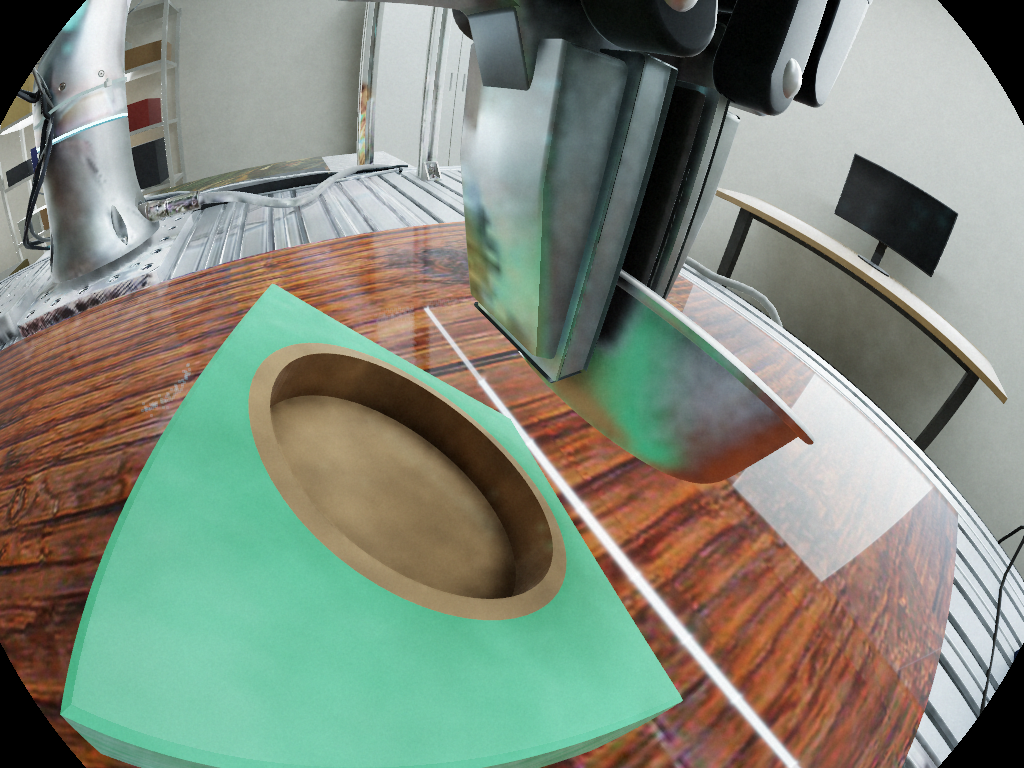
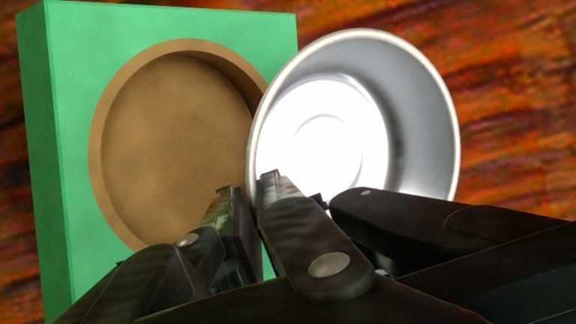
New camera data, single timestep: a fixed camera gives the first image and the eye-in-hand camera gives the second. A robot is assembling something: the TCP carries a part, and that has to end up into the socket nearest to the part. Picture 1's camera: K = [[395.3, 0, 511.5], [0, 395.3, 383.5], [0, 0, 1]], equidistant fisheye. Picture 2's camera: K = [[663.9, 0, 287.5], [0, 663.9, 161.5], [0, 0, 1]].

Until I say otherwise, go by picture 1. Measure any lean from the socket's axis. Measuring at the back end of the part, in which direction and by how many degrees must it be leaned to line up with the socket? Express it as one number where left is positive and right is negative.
-3°
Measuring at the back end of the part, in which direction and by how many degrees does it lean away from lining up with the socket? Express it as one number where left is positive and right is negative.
+3°
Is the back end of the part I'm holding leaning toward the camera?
Yes.
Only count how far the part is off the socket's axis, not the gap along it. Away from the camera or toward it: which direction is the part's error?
Away from the camera.
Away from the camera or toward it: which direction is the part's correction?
Toward the camera.
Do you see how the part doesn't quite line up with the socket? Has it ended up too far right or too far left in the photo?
It's ended up too far right.
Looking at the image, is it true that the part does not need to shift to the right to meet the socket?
Yes
